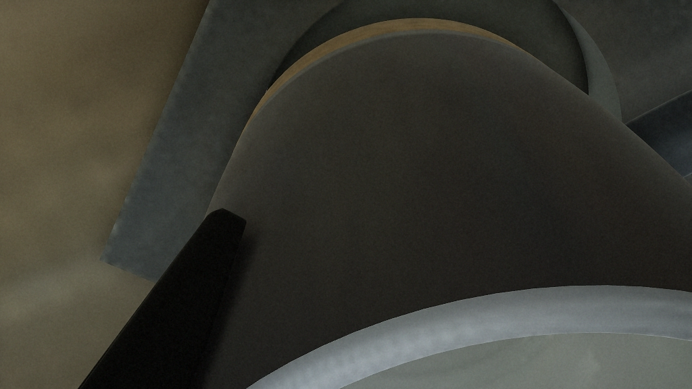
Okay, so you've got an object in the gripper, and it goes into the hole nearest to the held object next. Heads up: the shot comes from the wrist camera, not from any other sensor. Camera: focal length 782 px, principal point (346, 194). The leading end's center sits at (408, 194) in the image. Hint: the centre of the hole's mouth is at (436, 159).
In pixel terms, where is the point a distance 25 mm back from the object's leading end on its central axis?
(420, 252)
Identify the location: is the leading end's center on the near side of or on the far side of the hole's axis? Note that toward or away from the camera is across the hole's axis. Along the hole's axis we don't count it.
far side
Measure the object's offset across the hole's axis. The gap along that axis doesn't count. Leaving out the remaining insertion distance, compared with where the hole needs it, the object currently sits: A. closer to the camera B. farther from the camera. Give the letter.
B
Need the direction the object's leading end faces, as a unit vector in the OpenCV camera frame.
[-0.02, -0.42, 0.91]
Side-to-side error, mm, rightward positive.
-7.3 mm
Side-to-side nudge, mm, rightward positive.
7.3 mm
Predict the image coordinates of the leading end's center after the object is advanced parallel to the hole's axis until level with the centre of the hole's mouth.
(406, 181)
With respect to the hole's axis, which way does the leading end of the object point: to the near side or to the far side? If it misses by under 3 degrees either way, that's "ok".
ok
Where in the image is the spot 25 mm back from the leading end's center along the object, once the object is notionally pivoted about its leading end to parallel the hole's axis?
(417, 254)
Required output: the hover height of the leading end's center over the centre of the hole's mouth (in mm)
6.3 mm
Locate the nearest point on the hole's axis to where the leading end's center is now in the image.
(439, 171)
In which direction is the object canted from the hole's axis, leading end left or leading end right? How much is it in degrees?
left, 1 degree
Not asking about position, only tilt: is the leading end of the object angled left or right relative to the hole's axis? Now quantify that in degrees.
left, 1 degree
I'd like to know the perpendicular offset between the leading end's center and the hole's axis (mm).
8.1 mm
